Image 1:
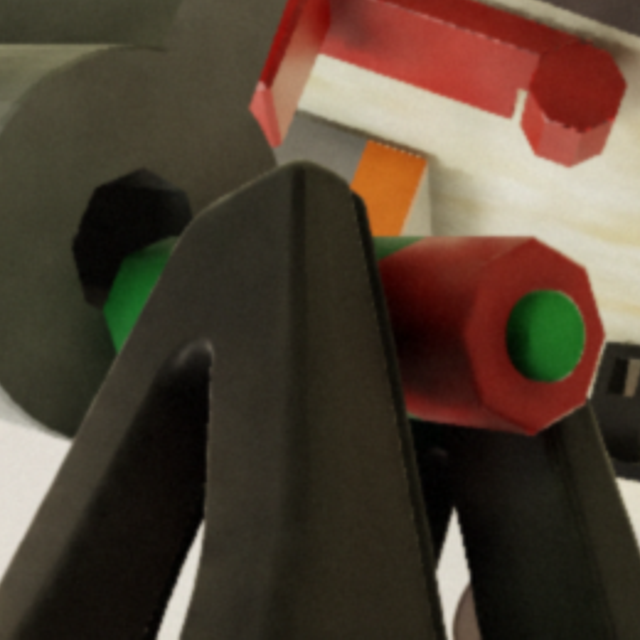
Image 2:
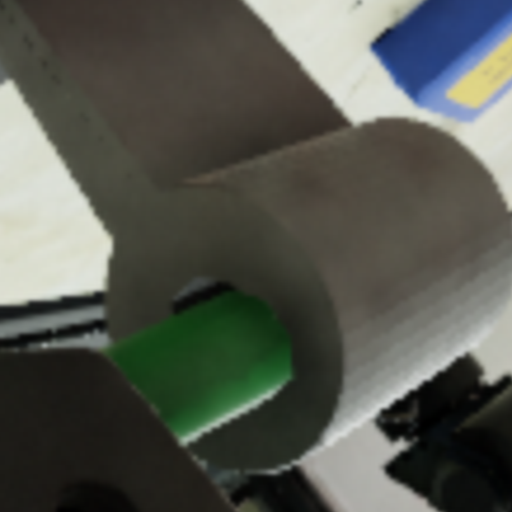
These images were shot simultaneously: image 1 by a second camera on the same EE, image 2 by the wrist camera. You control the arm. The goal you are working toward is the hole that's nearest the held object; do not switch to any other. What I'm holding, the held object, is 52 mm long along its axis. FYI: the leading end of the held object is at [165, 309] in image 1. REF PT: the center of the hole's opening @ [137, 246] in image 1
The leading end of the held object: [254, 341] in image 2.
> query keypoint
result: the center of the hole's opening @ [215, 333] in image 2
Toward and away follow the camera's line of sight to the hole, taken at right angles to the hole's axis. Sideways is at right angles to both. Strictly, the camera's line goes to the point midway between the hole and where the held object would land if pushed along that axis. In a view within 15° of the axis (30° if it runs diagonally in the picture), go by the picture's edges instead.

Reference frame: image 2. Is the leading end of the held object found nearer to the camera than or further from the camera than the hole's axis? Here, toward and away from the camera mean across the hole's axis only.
nearer
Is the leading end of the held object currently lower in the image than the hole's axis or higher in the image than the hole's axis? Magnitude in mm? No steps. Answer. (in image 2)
lower, 2.8 mm
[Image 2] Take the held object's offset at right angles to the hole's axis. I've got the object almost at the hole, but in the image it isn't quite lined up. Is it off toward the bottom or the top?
bottom
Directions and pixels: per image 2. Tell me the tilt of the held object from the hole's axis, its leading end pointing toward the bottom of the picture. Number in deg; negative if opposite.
0
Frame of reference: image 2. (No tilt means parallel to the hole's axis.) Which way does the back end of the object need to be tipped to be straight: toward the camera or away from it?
The back end needs to be tipped toward the camera.
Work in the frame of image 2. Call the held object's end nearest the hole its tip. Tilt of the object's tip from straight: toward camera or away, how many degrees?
Toward, 9°
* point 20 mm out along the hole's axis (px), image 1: [282, 268]
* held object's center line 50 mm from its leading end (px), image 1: [537, 335]
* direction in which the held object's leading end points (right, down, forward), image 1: [-0.57, 0.09, 0.81]
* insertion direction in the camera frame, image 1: [-0.67, -0.01, 0.74]
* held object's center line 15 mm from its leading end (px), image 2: [154, 391]
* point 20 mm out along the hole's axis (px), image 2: [94, 388]
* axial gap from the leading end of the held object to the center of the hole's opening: 0.9 mm
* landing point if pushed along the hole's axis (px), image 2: [259, 339]
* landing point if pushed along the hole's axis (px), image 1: [159, 308]
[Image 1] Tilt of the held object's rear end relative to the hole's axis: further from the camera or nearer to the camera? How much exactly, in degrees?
nearer, 8°
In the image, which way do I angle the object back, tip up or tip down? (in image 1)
Tip up
